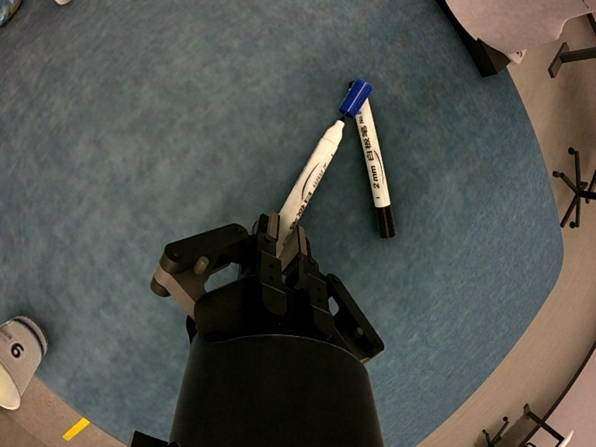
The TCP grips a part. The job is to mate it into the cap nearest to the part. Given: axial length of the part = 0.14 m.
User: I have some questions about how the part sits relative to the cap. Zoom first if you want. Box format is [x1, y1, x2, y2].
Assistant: [290, 80, 390, 180]
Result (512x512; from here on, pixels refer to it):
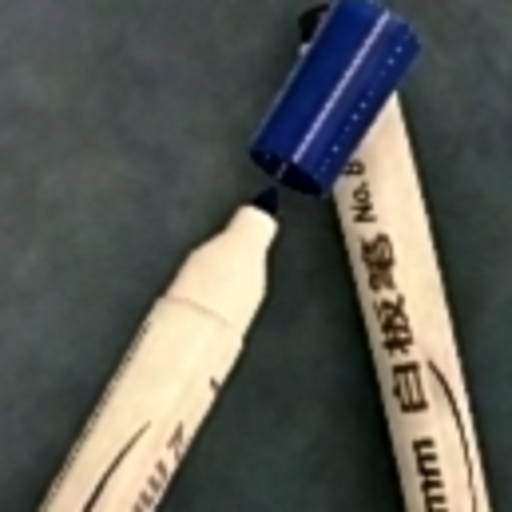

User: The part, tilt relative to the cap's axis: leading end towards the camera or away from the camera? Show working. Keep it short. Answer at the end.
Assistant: If it were straight, the part would be seen about 76° from end-on
It's seen about 64° from end-on
Its rear end leans 76 - 64 = 12° towards the camera, so its leading end points away from the camera
So: away

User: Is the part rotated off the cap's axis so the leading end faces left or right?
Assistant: left

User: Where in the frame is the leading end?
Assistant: (273, 189)

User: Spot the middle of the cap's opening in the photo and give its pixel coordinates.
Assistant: (286, 173)

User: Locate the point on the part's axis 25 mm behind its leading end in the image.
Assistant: (203, 317)

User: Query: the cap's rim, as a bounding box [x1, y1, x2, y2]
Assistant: [250, 149, 322, 196]

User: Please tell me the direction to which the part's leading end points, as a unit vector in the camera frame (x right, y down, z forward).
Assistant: [0.48, -0.88, 0.06]

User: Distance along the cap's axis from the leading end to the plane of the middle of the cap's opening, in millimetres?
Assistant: 4.0 mm

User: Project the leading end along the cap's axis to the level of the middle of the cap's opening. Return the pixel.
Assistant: (286, 169)

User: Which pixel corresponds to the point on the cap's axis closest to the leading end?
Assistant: (274, 193)

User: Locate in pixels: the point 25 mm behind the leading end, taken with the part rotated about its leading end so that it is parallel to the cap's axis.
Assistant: (193, 321)
